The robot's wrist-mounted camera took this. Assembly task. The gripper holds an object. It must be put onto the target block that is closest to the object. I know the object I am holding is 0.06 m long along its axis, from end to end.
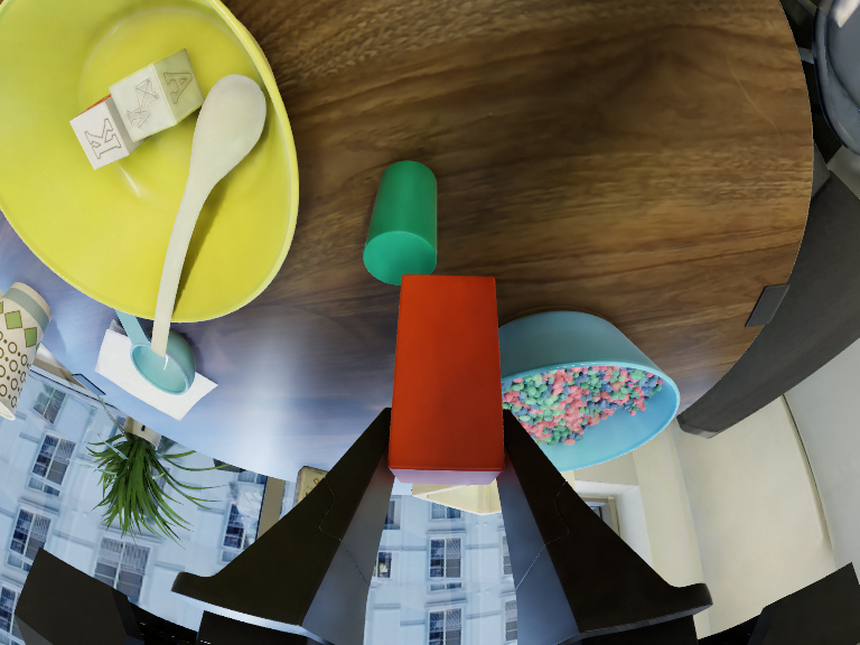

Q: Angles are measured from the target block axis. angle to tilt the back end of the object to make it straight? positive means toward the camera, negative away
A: +10°
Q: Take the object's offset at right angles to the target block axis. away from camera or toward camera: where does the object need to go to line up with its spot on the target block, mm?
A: away from camera, 4 mm
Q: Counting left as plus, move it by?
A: 18 mm
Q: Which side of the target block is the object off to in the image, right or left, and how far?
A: Right, 18 mm
